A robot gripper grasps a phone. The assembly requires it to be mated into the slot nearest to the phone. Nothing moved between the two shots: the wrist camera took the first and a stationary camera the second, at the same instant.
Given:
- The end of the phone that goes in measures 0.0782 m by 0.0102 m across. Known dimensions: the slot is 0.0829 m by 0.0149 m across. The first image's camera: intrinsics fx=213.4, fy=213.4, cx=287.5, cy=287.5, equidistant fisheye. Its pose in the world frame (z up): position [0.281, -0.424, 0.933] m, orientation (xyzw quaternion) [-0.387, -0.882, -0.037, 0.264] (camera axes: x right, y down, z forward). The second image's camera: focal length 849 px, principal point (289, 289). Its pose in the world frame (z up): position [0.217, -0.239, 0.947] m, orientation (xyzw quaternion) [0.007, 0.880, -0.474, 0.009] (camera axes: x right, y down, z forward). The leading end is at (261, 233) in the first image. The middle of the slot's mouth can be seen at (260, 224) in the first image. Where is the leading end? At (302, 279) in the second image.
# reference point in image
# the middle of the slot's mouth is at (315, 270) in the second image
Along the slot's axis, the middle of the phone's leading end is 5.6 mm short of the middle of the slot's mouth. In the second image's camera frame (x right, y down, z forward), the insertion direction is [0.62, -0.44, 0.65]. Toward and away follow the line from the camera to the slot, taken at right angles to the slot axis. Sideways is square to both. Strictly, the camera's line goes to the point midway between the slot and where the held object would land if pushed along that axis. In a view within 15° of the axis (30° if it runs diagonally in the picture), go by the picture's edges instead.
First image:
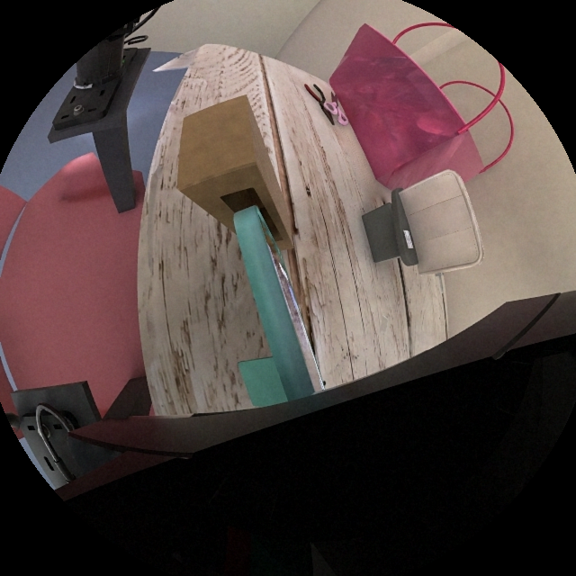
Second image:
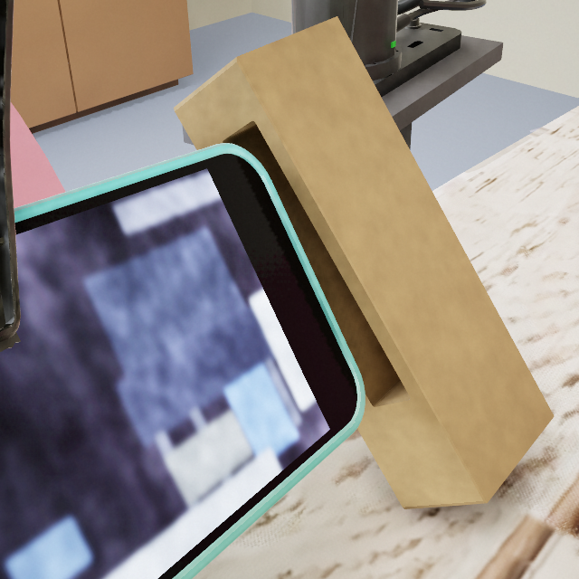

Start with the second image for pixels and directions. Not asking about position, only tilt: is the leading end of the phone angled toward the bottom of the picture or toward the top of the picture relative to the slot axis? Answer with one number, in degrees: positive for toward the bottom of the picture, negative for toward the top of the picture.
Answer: 4
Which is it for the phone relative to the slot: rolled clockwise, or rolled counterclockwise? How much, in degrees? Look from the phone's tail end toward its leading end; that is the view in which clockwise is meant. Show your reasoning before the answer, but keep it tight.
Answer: Across its leading end, its midline runs from (249, 166) to (353, 389)
Matched to the slot, that would run from (246, 167) to (356, 389)
So it's rolled about 2° clockwise
=> clockwise, 2 degrees
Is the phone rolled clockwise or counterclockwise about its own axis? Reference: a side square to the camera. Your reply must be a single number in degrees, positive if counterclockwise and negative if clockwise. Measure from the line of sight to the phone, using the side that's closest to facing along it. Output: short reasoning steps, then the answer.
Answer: Across its leading end, its midline runs from (249, 166) to (353, 389)
Square to the camera, that would run from (240, 172) to (363, 386)
So it's rolled about 6° clockwise
=> -6
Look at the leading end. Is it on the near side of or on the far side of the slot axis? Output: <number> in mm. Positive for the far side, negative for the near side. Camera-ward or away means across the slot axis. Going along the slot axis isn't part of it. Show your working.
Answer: The second image: leading end at (302, 279), slot at (315, 270)
The first image: leading end at (261, 233), slot at (260, 224)
Let g be the gap along the axis, d the offset away from the second image's camera, and s the offset downward in the second image
s ≈ -0.2 mm
In the second image it looks 4.3 mm out along the axis: 0.74 g + 0.68 d = 4.3
In the first image it looks -0.3 mm across the axis (right is positive): -0.94 d + 0.34 s = -0.3
Solving: g = 5.6 mm, d = 0.2 mm
=> 0.2
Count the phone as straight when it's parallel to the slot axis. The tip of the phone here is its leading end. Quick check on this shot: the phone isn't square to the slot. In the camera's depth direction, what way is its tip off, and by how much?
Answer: Away from the camera, 9°
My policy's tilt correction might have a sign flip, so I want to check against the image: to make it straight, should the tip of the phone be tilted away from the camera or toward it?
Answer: The tip should be tilted toward the camera.
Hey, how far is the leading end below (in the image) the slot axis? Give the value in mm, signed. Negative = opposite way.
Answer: -0.2
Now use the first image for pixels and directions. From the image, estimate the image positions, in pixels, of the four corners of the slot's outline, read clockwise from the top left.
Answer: (218, 197), (253, 187), (283, 240), (264, 244)
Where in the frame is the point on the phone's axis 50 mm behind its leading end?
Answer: (288, 318)
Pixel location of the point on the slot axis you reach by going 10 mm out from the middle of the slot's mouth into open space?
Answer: (263, 240)
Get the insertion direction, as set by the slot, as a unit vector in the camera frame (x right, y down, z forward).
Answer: [-0.17, -0.98, 0.06]
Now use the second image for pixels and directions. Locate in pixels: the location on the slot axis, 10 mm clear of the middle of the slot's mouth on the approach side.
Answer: (292, 287)
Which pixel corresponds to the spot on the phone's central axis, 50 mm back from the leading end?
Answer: (173, 353)
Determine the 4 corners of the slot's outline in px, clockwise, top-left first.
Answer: (220, 142), (253, 119), (411, 399), (372, 407)
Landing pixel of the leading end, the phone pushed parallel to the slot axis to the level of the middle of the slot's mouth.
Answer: (314, 270)
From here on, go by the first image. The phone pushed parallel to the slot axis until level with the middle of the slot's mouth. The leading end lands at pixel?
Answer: (260, 224)
